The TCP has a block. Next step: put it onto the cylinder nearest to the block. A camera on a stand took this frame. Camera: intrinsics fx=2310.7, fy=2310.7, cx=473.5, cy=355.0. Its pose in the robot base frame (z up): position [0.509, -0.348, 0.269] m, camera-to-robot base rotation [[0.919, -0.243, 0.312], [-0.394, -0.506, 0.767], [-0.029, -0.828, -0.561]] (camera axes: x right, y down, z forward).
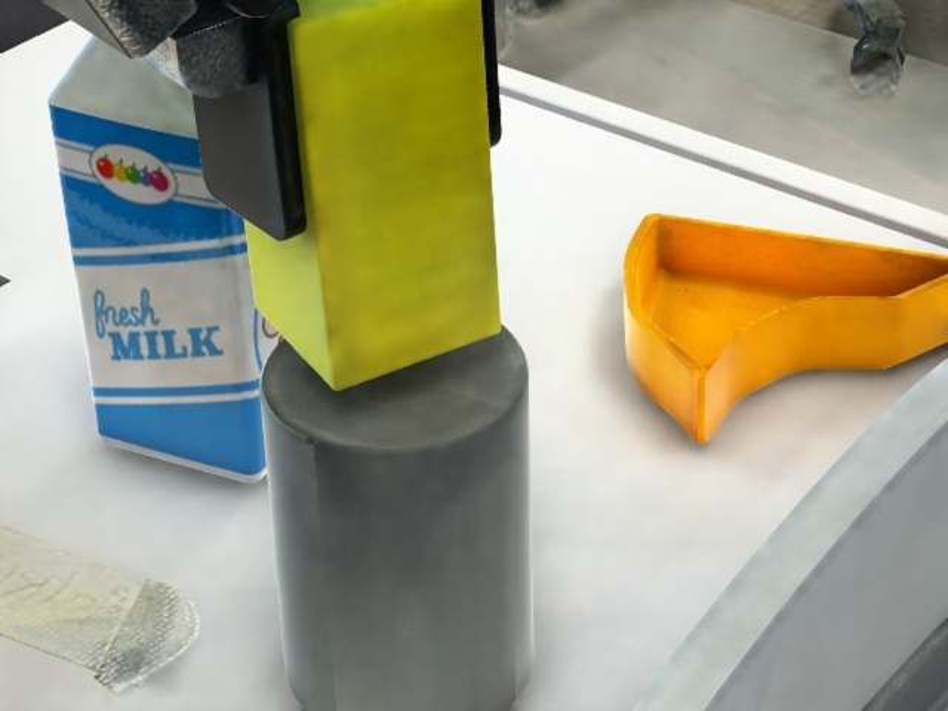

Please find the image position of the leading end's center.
(377, 321)
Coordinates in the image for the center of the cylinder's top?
(392, 371)
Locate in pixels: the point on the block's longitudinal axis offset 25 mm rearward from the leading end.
(363, 184)
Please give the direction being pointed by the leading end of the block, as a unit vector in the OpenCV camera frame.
[0.06, 0.83, 0.55]
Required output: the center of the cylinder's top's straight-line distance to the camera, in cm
36.8 cm
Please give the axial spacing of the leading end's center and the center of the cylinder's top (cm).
0.76
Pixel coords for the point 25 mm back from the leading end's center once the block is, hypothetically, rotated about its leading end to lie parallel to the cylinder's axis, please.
(368, 184)
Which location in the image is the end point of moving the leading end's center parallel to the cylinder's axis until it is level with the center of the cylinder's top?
(379, 361)
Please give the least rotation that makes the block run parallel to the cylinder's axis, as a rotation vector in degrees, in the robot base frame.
[1, 1, 0]
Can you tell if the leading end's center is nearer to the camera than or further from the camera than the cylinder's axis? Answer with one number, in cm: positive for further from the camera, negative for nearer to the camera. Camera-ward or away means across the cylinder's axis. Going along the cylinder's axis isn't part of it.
0.31
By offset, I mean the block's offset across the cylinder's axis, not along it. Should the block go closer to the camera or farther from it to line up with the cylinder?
Closer
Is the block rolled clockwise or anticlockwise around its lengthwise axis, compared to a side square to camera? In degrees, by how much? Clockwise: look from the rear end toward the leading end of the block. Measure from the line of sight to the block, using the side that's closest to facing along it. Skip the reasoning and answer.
25° anticlockwise
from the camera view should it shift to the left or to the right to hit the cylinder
to the right
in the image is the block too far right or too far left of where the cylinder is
too far left
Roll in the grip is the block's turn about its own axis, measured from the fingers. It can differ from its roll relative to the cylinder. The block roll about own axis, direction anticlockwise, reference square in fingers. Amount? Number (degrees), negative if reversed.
-10
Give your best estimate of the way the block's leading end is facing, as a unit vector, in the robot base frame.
[0.02, -0.02, -1.00]
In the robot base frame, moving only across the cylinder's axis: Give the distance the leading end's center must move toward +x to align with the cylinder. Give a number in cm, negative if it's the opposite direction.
0.08
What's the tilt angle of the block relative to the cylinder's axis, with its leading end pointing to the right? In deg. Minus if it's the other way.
2
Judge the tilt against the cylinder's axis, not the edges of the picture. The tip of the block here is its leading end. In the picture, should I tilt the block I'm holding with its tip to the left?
Yes
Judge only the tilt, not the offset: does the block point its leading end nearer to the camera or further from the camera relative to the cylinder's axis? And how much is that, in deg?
1° nearer
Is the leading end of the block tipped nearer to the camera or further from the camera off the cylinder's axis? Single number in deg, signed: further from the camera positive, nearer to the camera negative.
-1
